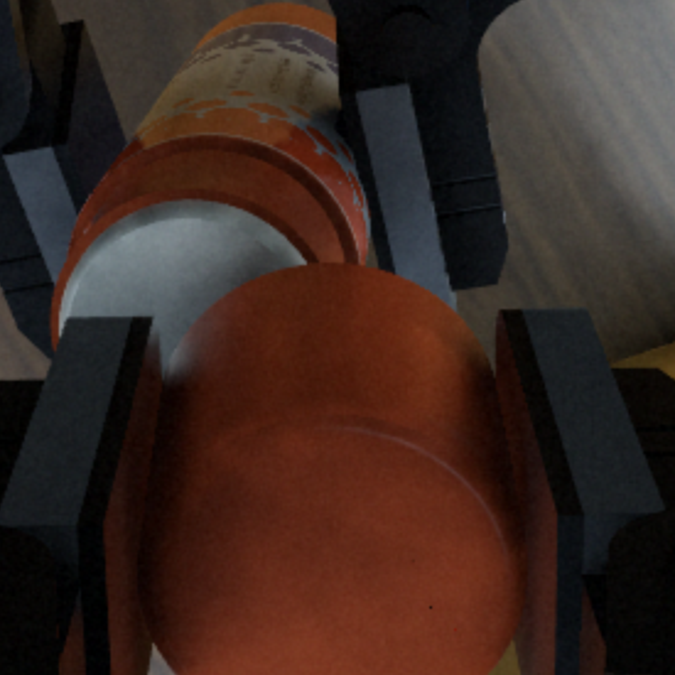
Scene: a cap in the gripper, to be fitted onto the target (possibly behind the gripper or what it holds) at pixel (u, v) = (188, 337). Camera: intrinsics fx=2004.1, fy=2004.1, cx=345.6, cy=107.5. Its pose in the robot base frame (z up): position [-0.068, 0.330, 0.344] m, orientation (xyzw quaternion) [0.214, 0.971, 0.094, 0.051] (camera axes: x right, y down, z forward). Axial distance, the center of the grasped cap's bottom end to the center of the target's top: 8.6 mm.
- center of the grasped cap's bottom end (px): [329, 418]
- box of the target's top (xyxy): [57, 208, 321, 463]
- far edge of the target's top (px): [152, 458]
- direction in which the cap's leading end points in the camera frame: [-0.02, -0.33, 0.94]
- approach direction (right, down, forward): [0.06, -0.20, 0.98]
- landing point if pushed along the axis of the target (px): [336, 382]
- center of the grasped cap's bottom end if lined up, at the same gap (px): [173, 371]

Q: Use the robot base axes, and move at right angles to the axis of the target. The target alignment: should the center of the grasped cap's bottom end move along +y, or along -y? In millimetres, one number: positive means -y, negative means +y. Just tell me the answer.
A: +8.7

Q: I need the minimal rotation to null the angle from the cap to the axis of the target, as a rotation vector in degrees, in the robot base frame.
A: [9, 1, 0]

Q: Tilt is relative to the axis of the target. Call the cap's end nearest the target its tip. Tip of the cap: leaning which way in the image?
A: Left

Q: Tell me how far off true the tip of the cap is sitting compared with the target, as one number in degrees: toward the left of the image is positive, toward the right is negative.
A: 6.5°

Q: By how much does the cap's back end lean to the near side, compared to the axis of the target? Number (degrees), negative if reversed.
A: -5.7

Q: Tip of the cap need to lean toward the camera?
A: No

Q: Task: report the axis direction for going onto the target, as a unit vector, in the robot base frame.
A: [0.00, 0.00, -1.00]
